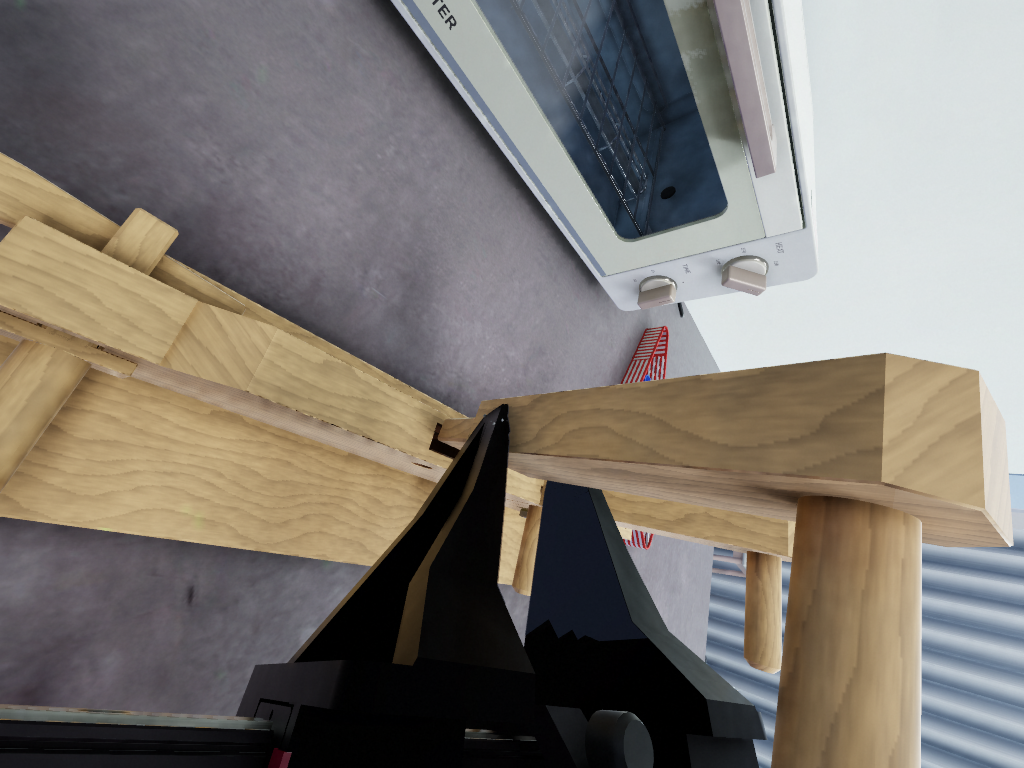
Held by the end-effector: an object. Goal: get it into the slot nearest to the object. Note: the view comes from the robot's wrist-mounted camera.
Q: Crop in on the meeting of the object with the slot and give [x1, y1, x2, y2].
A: [370, 300, 640, 570]
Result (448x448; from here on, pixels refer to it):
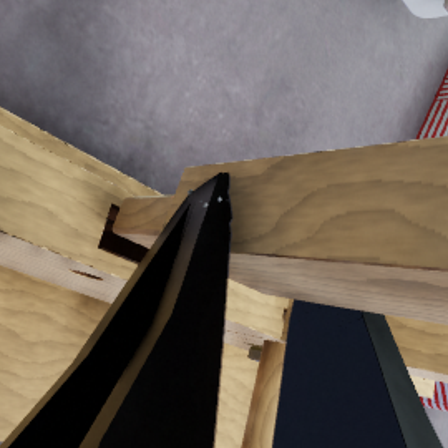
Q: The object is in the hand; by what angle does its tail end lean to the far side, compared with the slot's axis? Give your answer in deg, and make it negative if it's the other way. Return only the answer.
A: -17
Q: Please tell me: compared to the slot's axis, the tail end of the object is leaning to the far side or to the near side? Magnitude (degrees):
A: near side, 17°
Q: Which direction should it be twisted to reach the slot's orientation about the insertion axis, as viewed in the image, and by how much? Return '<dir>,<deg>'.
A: counterclockwise,2
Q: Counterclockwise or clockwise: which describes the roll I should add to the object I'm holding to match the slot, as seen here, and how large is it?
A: Counterclockwise, 2°.
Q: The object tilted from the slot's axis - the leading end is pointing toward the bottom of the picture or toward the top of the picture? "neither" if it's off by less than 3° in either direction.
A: neither
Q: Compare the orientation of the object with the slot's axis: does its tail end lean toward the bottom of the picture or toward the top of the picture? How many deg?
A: 0°
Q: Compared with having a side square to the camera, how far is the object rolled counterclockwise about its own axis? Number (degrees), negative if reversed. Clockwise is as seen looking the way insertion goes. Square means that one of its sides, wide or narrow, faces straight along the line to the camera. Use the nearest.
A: -20
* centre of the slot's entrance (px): [137, 240]
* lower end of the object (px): [152, 229]
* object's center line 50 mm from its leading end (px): [262, 233]
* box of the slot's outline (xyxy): [99, 205, 171, 272]
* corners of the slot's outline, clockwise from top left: [112, 205], [171, 234], [160, 272], [99, 246]
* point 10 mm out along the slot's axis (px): [163, 241]
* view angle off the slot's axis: 42°
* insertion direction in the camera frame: [-0.77, 0.05, 0.64]
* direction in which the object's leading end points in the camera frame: [-0.55, 0.09, 0.83]
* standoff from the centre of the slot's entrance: 5.8 mm
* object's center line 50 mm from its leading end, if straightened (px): [310, 238]
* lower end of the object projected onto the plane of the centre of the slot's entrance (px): [137, 228]
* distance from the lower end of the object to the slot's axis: 3.1 mm
